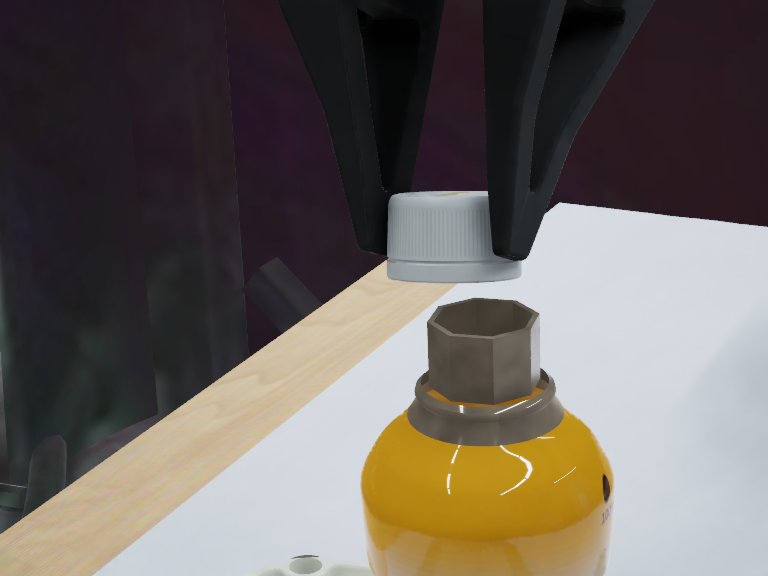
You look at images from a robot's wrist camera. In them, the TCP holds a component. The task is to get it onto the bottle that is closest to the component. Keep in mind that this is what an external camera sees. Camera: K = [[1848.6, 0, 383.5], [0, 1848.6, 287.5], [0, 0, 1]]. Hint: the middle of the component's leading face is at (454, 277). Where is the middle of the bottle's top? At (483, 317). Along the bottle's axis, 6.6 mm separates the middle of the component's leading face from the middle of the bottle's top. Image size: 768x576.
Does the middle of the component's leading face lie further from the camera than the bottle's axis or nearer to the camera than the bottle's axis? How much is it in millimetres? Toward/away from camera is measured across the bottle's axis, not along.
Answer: Further, 9.2 mm
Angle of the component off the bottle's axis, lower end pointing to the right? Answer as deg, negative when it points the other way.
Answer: -1
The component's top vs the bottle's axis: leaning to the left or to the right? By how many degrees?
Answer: Right, 1°
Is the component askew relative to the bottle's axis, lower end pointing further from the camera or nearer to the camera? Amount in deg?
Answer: Nearer, 15°
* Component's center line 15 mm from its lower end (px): (453, 212)
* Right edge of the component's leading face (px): (521, 276)
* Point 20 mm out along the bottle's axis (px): (481, 234)
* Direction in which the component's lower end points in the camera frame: [0.01, 0.99, 0.10]
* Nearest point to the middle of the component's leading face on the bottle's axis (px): (482, 290)
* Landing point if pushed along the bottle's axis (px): (454, 303)
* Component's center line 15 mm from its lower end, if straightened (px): (452, 215)
